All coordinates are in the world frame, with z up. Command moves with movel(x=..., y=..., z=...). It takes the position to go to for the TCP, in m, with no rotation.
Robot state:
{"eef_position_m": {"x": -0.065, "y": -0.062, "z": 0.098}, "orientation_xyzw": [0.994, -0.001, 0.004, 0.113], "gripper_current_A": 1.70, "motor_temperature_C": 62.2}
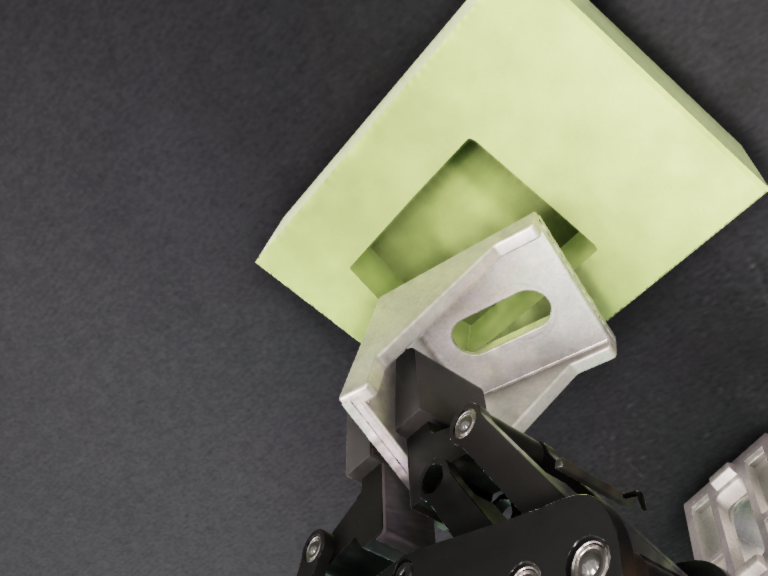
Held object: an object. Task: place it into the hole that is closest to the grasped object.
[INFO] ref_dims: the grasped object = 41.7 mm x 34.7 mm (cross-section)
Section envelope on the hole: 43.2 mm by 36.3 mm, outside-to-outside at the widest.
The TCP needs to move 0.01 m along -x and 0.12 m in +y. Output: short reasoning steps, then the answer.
Now at {"x": -0.065, "y": -0.062, "z": 0.098}
Move by {"x": -0.010, "y": 0.120, "z": 0.000}
x: -0.065 - 0.010 = -0.075
y: -0.062 + 0.120 = 0.058
z: 0.098 + 0.000 = 0.098
Final answer: movel(x=-0.075, y=0.058, z=0.098)
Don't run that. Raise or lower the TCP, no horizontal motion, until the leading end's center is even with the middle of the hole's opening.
movel(x=-0.065, y=-0.062, z=0.095)
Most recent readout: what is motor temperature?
62.2 C
